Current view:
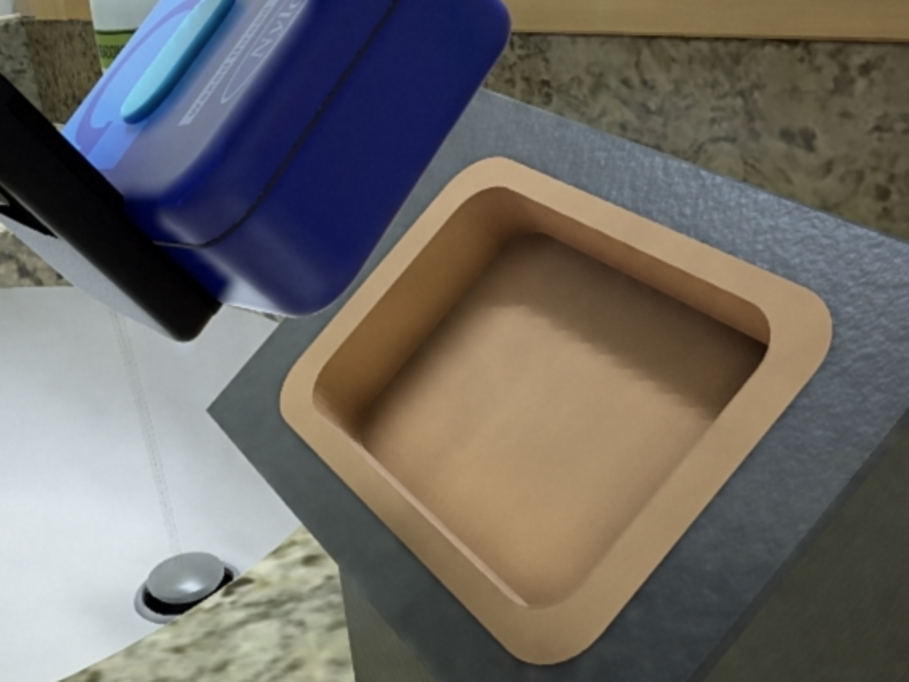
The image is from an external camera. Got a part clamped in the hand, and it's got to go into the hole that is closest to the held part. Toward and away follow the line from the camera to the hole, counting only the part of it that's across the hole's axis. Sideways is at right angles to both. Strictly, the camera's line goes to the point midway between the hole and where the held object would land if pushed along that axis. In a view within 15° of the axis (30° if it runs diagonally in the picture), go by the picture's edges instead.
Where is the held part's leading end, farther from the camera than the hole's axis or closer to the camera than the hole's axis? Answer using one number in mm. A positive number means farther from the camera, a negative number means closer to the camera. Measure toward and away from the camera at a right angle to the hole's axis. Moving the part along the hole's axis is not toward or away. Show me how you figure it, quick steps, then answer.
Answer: Leading end at (300, 168), hole at (508, 364)
Gap along the axis ≈ 38.5 mm
Pushed straight in, it lands at (479, 344)
Its miss has a component of 34.2 px farther from the camera
Scale that way ≈ 5.13 px/mm
Offset = 34.2 / 5.13 = 6.7 mm
Answer: 6.7
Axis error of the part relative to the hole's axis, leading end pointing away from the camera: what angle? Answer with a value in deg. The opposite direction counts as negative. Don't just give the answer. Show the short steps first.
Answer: Leading end at (300, 168)
10 mm back along its center line: (236, 111)
If it were straight, that would be at (242, 112)
The difference has a component of 5.7 px farther from the camera
At about 3.97 px/mm, that's 5.7 / 3.97 = 1.4 mm
Its rear end leans asin(1.4 / 10) = 8° that way, so its leading end points closer to the camera
Answer: -8
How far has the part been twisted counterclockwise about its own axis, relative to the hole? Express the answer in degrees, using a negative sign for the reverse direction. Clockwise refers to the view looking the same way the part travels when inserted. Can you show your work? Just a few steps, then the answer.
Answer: Across its leading end, its midline runs from (207, 305) to (386, 41)
Matched to the hole, that would run from (194, 298) to (405, 40)
So it's rolled about 13° counterclockwise
Answer: 13
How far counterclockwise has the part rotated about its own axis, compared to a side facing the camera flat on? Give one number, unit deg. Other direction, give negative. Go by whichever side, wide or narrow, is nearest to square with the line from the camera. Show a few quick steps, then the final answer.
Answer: Across its leading end, its midline runs from (207, 305) to (386, 41)
Square to the camera, that would run from (190, 293) to (411, 42)
So it's rolled about 19° counterclockwise
Answer: 19
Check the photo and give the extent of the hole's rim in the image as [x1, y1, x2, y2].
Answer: [298, 176, 795, 630]
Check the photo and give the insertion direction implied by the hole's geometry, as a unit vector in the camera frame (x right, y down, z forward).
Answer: [0.58, 0.54, 0.61]
